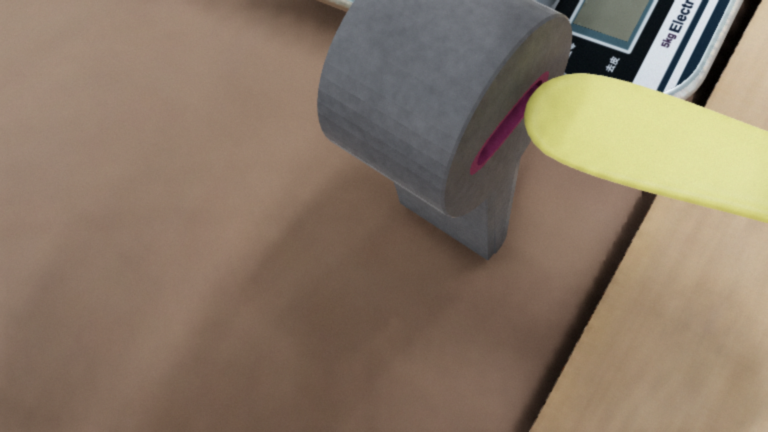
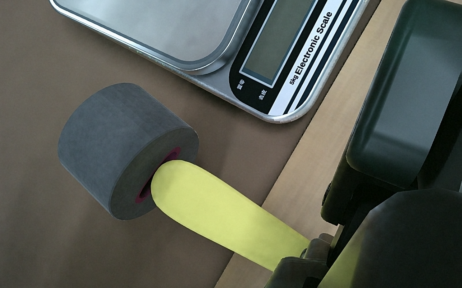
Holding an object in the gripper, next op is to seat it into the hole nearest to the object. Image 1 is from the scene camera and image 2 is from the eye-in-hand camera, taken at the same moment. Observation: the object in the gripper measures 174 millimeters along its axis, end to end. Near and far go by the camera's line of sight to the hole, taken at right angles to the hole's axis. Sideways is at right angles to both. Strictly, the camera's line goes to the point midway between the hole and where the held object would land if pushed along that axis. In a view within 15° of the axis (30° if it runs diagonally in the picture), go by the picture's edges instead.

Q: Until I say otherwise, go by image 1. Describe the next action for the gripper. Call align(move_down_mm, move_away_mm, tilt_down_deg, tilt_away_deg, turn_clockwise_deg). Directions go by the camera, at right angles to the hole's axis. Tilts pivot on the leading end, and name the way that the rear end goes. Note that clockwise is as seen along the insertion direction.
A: align(5.9, 6.7, 10, -3, 0)
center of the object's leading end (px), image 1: (528, 101)
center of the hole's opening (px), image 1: (510, 122)
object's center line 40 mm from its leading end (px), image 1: (720, 163)
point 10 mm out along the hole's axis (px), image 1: (548, 143)
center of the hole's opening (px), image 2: (158, 175)
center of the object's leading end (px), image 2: (155, 174)
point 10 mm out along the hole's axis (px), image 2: (173, 189)
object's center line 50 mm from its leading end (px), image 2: (255, 235)
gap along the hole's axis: 3.1 mm
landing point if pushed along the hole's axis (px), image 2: (150, 169)
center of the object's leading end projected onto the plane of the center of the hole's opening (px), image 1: (516, 94)
